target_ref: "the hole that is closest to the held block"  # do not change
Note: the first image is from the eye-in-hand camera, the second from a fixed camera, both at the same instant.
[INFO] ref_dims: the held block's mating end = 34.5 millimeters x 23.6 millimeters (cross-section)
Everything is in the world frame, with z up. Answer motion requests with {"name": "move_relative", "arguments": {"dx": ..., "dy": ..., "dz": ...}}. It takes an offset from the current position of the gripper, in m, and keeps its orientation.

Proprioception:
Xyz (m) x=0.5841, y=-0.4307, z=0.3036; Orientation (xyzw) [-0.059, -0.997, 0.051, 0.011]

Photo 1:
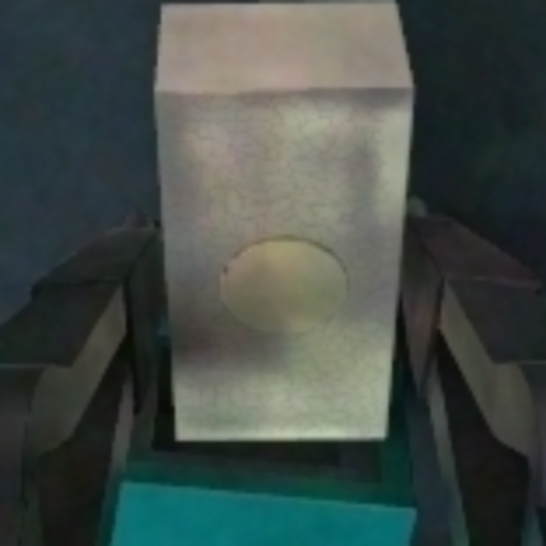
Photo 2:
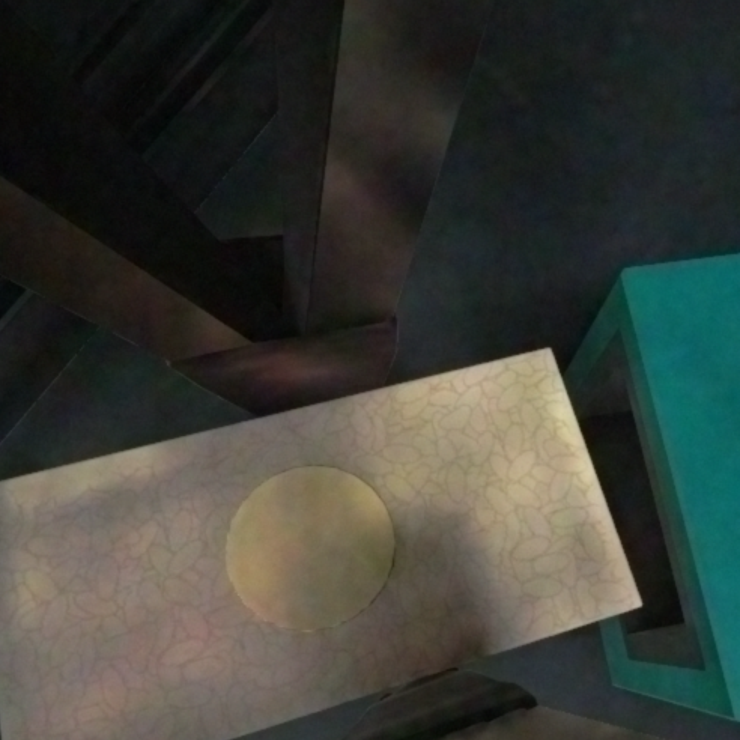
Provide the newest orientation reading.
[-0.059, -0.997, 0.051, 0.011]
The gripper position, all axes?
x=0.5841, y=-0.4307, z=0.3036
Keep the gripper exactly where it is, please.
{"name": "move_relative", "arguments": {"dx": 0.0000, "dy": 0.0000, "dz": 0.0000}}
